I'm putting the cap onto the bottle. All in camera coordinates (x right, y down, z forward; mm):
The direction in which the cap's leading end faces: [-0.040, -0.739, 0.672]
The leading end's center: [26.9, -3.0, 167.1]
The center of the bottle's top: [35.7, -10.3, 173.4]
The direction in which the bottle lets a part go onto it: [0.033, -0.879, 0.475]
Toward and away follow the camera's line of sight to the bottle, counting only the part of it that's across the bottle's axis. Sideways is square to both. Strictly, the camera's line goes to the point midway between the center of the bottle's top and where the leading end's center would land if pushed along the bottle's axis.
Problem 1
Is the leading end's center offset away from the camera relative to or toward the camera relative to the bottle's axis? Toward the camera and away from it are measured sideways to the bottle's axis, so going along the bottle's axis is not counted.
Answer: Toward
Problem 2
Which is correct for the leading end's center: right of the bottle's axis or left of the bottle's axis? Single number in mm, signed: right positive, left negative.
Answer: -8
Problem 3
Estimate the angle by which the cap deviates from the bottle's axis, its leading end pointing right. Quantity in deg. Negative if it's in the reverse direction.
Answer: -7
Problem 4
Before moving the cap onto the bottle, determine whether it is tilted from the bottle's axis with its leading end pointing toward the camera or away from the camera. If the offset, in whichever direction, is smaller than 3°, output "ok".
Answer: Away
